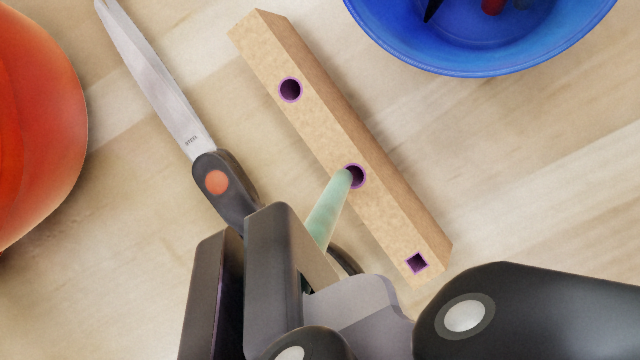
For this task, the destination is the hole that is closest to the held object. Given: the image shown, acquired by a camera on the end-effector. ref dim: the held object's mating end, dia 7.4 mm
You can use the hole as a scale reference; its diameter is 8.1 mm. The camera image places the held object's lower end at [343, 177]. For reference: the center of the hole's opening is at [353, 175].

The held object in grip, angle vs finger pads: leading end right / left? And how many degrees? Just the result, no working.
Right, 1°
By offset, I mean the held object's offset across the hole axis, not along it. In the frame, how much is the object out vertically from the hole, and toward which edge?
0.7 mm, toward the bottom edge
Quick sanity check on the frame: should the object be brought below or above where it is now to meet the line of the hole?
Above
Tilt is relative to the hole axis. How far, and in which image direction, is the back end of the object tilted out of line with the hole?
8° to the right
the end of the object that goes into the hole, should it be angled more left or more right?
right
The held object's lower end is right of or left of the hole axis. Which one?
Left
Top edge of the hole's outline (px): [353, 165]
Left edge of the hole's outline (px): [342, 175]
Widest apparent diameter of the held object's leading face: 19 px
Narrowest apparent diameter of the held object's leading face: 19 px
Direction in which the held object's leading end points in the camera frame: [0.11, -0.15, 0.98]
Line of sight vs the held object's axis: 9°
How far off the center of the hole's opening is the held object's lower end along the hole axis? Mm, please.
Hard to tell from nearly end-on: roughly 0 to 16 mm. A look from the side would help.
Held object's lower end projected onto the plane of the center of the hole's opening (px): [343, 177]
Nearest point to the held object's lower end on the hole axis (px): [352, 176]
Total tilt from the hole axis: 8°
